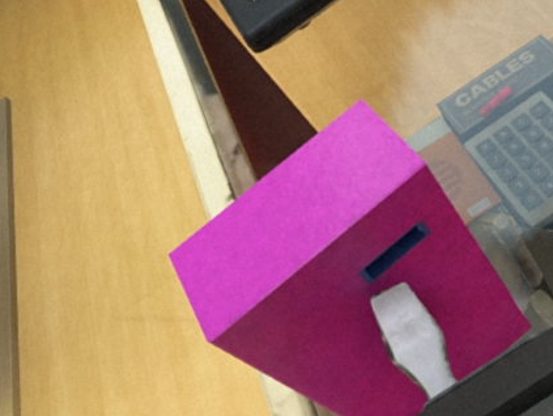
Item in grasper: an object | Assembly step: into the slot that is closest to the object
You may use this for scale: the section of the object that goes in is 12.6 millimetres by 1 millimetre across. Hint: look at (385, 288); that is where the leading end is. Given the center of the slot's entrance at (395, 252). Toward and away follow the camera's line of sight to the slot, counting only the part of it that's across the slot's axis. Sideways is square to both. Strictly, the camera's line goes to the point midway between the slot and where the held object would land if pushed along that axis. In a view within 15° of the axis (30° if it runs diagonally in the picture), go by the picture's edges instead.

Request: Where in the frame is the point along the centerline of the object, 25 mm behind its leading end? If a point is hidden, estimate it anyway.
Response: (434, 375)

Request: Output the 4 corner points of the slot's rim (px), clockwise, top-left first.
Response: (362, 270), (417, 224), (426, 235), (373, 280)

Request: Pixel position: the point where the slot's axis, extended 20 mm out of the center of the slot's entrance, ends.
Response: (438, 306)

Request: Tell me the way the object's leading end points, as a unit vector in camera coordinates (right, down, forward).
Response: [-0.50, -0.77, 0.40]

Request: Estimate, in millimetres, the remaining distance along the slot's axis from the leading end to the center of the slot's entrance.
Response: 1.8 mm

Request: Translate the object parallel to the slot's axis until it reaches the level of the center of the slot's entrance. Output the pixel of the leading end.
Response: (382, 283)

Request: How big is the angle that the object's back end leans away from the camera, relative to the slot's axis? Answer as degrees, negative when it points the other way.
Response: 16

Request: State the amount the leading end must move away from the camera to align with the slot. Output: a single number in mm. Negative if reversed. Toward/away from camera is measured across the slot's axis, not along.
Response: -6.8

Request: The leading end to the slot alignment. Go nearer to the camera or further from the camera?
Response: nearer

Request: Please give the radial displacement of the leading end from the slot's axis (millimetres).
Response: 10.0 mm
